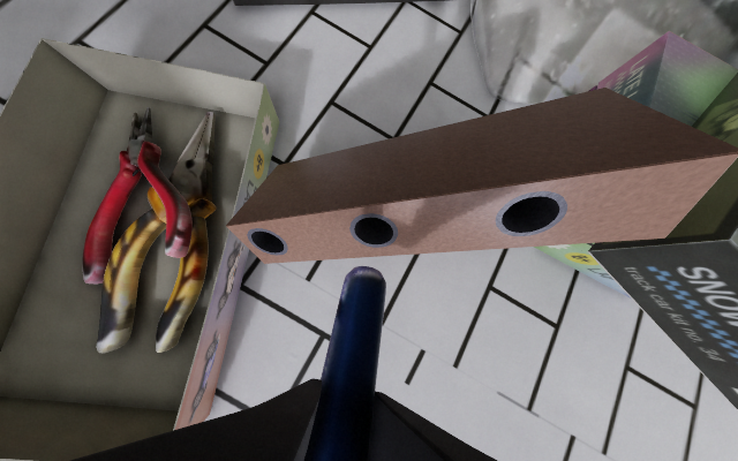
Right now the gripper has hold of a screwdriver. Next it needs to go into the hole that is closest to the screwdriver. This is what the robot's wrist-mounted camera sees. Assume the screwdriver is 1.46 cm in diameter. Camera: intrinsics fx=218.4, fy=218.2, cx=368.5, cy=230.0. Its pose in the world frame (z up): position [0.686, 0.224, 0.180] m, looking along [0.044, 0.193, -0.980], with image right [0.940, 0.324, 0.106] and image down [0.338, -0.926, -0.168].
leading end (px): (367, 271)
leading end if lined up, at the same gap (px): (366, 270)

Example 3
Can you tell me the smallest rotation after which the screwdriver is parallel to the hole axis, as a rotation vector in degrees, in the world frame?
[-5, -1, -1]
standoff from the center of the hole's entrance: 18.7 mm
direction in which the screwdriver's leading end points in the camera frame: [0.15, -0.77, 0.62]
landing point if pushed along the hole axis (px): (374, 232)
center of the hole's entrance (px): (373, 231)
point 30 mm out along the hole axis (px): (360, 300)

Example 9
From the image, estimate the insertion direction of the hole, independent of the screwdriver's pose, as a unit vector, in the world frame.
[-0.07, 0.84, -0.53]
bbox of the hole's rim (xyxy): [354, 217, 393, 244]
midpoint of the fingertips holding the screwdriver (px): (341, 412)

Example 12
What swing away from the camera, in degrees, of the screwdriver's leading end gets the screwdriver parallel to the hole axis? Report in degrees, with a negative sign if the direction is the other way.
5.0
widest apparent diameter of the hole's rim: 39 px
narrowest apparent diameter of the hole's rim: 27 px
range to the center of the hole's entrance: 8.9 cm
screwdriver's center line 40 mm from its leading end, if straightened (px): (339, 419)
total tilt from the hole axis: 5.1°
